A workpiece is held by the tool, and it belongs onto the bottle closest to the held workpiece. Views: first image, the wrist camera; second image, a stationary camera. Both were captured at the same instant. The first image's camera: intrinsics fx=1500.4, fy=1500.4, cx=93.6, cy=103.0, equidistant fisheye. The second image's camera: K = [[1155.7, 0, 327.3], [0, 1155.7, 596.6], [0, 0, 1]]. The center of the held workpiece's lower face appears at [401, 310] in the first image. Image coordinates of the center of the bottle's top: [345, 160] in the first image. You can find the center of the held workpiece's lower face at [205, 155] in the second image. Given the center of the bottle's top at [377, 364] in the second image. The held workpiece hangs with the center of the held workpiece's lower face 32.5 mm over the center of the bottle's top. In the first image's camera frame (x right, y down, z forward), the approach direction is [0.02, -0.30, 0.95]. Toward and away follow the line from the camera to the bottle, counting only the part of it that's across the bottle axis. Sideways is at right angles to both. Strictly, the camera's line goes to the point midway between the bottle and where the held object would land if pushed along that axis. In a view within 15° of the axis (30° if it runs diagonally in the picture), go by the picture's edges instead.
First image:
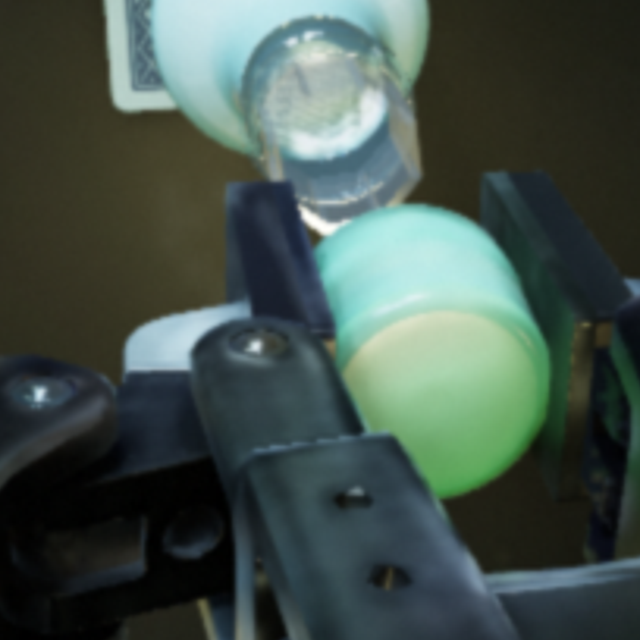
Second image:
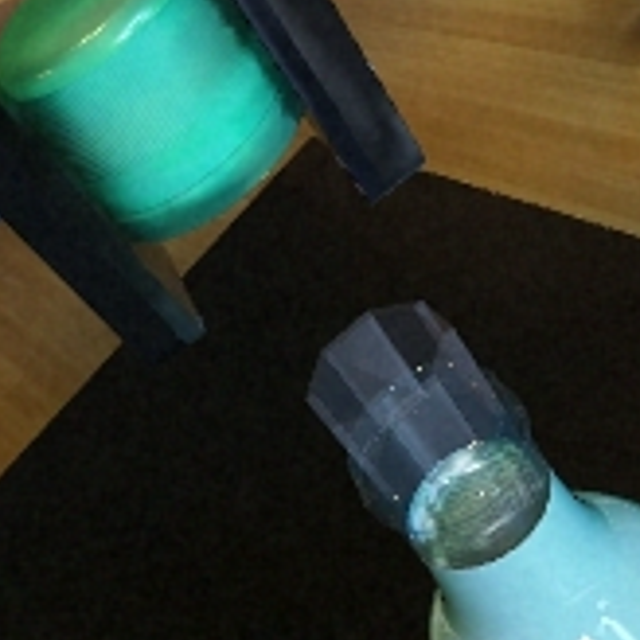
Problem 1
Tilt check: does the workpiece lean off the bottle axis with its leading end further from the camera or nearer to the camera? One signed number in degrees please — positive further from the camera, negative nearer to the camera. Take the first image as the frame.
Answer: -1
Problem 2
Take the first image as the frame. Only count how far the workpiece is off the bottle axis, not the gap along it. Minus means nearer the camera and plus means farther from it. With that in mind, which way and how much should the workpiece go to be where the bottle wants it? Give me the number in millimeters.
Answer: -6 mm
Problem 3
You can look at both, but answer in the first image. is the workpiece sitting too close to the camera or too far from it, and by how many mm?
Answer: too far from the camera, 6 mm
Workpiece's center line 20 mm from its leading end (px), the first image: [435, 401]
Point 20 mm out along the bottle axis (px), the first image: [368, 219]
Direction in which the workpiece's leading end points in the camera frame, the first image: [0.02, -0.32, 0.95]
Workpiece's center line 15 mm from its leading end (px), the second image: [118, 38]
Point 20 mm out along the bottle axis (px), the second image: [295, 251]
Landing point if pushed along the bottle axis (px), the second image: [348, 348]
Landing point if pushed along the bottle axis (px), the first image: [359, 202]
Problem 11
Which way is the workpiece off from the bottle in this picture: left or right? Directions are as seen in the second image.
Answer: left
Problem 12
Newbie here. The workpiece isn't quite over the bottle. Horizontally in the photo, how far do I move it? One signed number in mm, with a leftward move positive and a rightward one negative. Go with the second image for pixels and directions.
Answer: -2 mm
